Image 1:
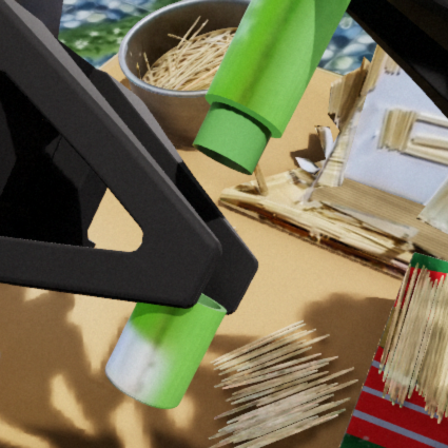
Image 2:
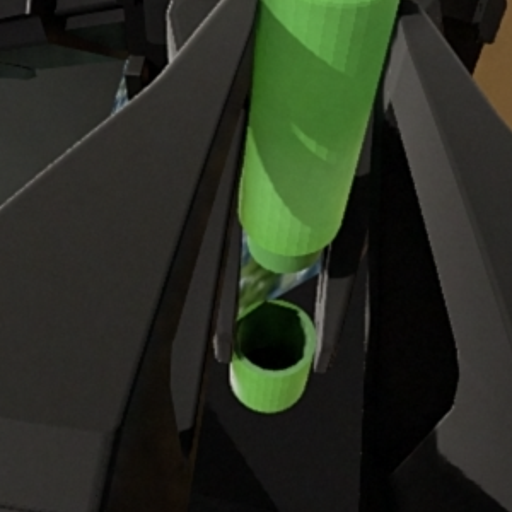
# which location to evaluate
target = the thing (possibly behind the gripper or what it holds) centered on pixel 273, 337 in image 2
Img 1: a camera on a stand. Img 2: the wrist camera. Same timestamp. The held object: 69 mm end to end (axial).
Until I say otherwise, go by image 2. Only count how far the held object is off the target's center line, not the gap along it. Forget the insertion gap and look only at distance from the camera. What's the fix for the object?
Move it toward the camera.
